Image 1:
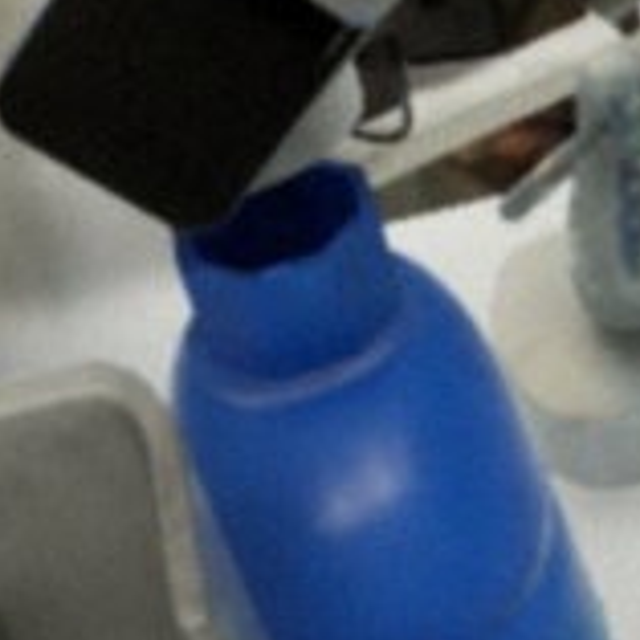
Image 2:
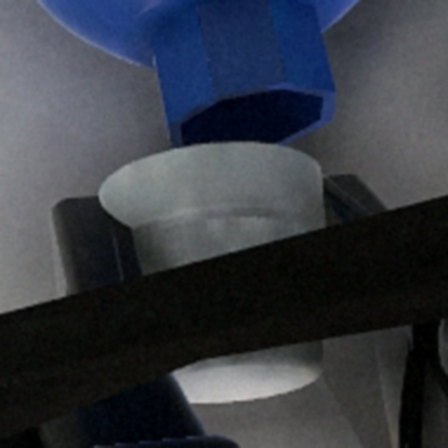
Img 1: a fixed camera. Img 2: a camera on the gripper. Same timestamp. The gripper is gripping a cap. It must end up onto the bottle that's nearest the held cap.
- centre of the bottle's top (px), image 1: x=272, y=214
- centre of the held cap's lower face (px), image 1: x=231, y=137
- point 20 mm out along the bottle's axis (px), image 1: x=215, y=21
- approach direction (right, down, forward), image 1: [0.14, 0.85, 0.51]
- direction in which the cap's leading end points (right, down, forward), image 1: [0.15, 0.87, 0.47]
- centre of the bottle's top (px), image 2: x=250, y=121
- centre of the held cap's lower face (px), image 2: x=207, y=181
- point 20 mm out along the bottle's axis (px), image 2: x=287, y=288
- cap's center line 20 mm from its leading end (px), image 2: x=232, y=352
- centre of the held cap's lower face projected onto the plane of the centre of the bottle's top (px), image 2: x=198, y=137
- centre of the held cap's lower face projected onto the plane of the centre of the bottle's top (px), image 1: x=246, y=186
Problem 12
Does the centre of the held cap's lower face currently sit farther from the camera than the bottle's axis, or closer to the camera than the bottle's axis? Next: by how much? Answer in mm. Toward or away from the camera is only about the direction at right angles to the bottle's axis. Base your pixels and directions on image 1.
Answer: farther, 6.0 mm
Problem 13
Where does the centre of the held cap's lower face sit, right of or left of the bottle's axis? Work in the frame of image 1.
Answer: left
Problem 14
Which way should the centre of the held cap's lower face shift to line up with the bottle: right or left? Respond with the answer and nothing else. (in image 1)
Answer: right
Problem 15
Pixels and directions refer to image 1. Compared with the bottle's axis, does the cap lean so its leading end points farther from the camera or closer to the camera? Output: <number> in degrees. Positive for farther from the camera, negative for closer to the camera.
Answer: -3
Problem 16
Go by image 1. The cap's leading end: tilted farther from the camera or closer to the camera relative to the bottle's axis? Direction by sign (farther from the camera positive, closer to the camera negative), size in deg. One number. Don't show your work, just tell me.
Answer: -3
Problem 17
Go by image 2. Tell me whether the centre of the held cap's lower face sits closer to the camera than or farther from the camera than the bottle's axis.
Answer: farther
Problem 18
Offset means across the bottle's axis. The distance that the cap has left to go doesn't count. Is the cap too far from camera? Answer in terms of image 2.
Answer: Yes
